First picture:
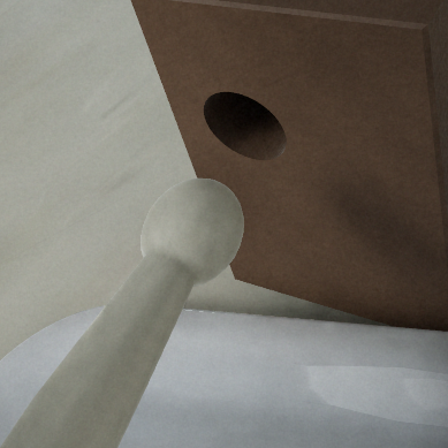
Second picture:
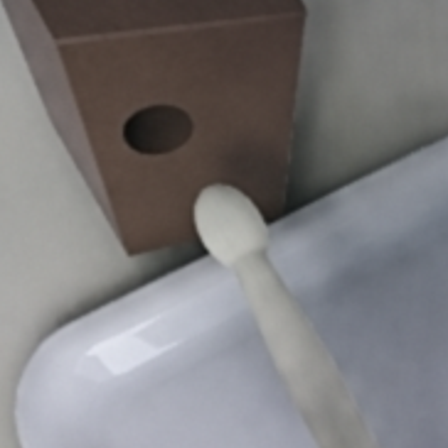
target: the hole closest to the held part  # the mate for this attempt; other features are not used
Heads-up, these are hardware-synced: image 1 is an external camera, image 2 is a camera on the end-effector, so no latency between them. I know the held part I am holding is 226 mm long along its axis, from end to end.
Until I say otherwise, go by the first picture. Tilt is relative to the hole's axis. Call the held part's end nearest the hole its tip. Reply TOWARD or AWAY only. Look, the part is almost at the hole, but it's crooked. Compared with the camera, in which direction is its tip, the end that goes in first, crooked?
TOWARD
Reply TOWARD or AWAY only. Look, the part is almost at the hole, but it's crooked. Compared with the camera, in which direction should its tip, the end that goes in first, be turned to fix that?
AWAY
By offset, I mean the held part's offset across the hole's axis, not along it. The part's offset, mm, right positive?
2.5 mm
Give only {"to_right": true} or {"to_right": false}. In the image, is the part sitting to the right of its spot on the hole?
{"to_right": true}
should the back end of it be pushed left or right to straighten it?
left
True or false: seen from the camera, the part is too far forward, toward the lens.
True
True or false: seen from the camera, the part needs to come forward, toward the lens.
False
